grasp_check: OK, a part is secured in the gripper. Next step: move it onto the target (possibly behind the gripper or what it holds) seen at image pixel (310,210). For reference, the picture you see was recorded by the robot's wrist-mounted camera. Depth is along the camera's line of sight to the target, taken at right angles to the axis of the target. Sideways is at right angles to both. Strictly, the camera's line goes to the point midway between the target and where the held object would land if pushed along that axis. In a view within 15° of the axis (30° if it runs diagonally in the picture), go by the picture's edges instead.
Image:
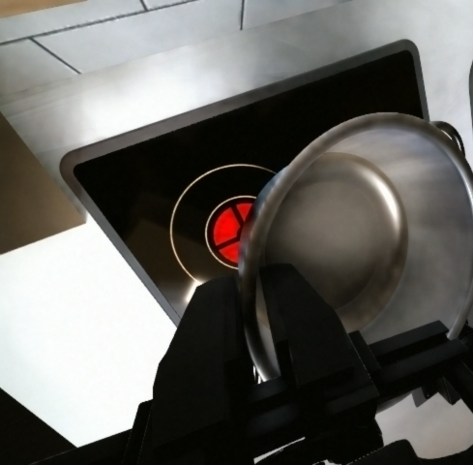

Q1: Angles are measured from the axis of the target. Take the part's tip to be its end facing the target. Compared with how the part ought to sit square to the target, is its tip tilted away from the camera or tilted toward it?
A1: Toward it

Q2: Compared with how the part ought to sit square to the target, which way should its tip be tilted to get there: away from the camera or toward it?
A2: Away from the camera

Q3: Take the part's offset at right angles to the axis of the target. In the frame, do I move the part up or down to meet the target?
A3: up

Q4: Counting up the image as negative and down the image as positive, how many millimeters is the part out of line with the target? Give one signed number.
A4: +16.1 mm

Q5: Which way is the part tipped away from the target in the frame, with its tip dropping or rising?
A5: dropping

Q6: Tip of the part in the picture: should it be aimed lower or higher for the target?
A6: higher

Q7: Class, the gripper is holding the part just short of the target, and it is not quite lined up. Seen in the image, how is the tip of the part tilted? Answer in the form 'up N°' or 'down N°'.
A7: down 8°
